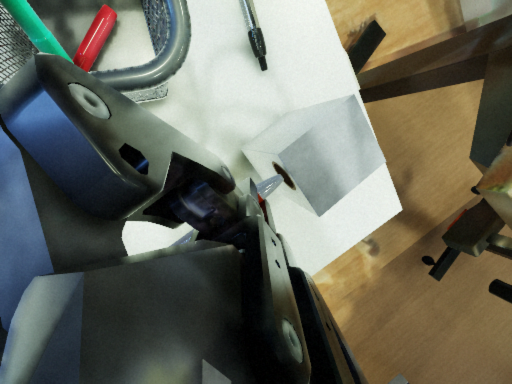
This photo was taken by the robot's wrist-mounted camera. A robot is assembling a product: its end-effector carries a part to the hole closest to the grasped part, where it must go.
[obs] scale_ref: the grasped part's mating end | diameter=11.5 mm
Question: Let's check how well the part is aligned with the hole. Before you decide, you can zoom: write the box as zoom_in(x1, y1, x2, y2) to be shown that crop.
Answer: zoom_in(220, 140, 320, 240)
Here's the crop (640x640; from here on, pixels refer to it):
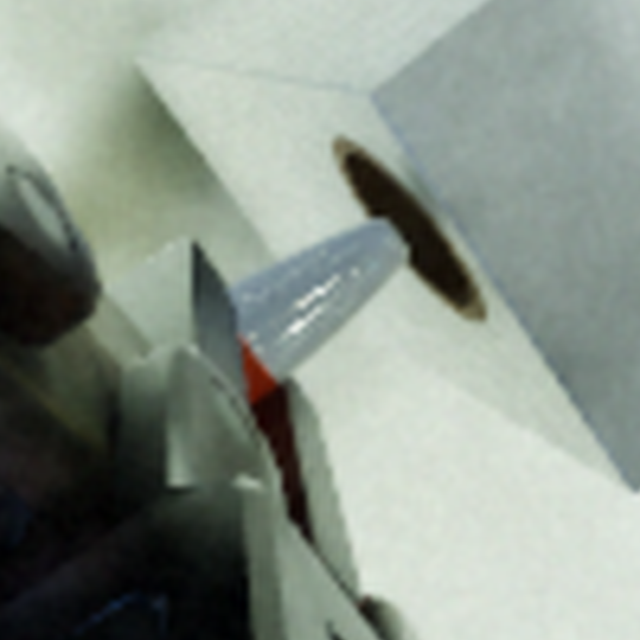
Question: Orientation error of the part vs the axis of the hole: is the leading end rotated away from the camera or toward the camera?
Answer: toward
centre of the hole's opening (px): (407, 230)
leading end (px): (398, 234)
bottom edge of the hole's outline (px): (469, 307)
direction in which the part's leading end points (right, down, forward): [0.81, -0.57, -0.11]
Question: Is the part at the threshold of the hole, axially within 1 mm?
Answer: yes
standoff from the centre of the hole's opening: 0.9 mm
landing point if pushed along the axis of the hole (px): (405, 228)
